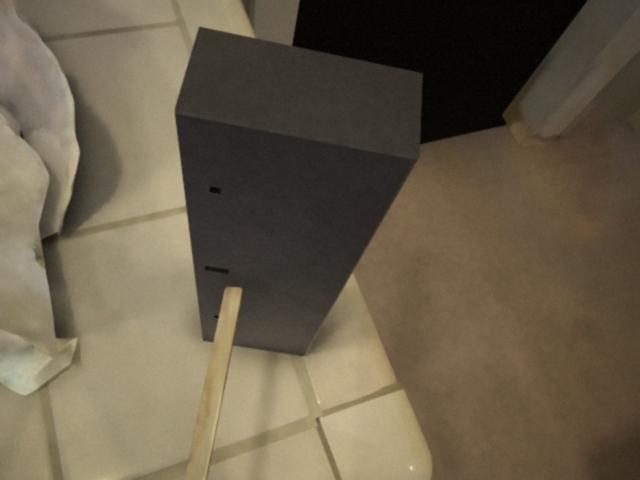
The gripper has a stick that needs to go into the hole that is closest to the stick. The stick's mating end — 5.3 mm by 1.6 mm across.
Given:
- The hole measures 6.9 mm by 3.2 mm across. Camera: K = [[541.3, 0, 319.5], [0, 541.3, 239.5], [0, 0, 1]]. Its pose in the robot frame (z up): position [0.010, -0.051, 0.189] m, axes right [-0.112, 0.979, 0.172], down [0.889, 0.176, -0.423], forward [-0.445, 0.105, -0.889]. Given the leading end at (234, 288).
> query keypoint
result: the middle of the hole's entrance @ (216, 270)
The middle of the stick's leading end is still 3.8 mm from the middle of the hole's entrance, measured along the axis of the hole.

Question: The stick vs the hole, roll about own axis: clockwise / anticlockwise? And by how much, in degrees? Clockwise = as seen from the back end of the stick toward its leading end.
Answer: Anticlockwise, 13°

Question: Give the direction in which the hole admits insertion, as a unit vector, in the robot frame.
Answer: [-1.00, 0.00, 0.00]

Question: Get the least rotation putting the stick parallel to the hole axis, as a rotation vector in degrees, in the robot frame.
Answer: [0, 4, 0]

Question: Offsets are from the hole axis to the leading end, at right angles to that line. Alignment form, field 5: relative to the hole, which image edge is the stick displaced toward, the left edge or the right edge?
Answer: Right edge

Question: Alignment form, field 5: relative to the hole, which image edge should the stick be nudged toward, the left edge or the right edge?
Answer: Left edge

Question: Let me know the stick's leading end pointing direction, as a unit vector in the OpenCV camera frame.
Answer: [0.10, -0.86, 0.51]

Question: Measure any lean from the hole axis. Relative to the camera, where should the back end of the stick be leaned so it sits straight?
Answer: Away from the camera

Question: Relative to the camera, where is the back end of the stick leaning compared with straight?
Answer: Toward the camera

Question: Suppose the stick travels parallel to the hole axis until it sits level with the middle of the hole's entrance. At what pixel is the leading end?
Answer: (236, 275)

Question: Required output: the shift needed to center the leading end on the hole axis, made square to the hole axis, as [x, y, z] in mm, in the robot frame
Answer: [0.0, -5.7, 1.6]

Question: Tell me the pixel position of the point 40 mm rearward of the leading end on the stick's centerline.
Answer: (204, 436)

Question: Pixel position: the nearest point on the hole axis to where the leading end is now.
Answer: (214, 282)

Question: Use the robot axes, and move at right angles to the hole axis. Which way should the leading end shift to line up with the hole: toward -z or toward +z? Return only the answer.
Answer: +z

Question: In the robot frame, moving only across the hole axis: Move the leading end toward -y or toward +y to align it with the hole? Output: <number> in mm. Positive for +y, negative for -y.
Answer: -5.7

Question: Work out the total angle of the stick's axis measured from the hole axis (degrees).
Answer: 4°
